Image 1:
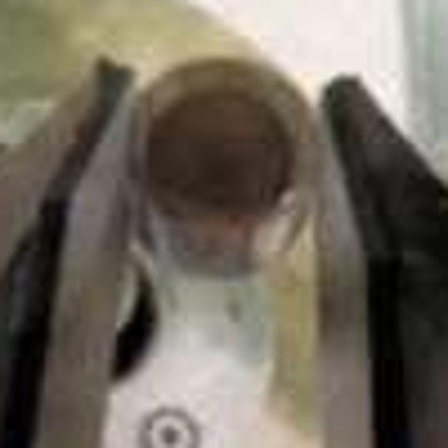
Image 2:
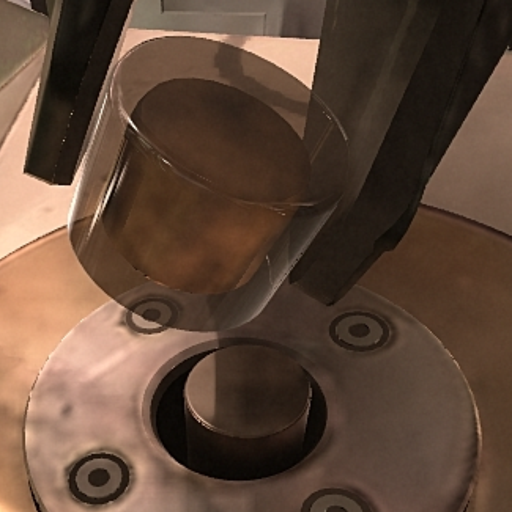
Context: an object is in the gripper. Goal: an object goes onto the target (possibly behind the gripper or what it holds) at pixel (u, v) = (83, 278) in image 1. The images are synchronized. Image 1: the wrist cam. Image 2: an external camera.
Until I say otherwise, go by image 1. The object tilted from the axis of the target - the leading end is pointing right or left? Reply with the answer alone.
right
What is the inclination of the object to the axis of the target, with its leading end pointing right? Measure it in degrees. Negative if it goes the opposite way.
25
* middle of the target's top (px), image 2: (246, 387)
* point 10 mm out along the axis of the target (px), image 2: (249, 338)
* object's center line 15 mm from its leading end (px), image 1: (220, 143)
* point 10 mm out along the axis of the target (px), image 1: (106, 257)
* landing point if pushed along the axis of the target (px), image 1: (139, 264)
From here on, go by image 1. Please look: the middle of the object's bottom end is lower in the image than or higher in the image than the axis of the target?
higher
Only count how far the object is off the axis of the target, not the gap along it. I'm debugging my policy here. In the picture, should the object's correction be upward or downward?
Downward
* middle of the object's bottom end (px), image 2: (172, 248)
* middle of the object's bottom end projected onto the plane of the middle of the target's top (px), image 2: (182, 406)
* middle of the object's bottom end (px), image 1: (218, 197)
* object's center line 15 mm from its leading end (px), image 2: (230, 131)
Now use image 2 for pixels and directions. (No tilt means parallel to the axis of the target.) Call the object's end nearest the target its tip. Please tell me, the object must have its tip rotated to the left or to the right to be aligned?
To the right.
